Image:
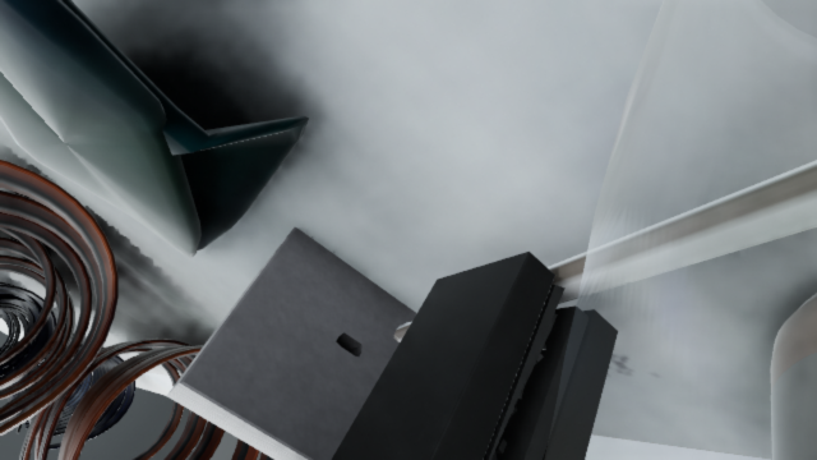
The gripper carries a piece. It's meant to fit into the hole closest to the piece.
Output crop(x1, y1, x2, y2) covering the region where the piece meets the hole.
crop(300, 300, 440, 440)
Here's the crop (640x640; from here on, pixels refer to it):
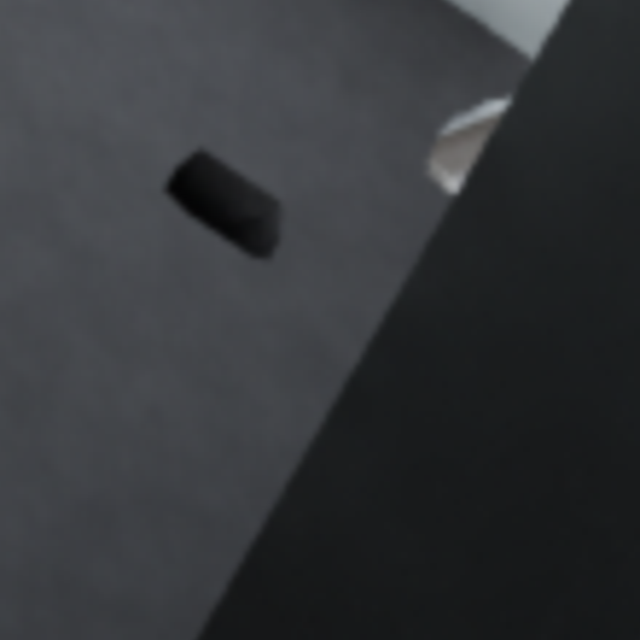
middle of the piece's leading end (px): (468, 171)
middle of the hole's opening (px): (228, 203)
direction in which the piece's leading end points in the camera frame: [-0.55, 0.36, 0.75]
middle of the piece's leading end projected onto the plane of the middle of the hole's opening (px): (241, 251)
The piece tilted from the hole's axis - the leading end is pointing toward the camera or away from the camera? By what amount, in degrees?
Unclear from this view: somewhere between 22° toward and 9° away. A closer look or another angle would help.
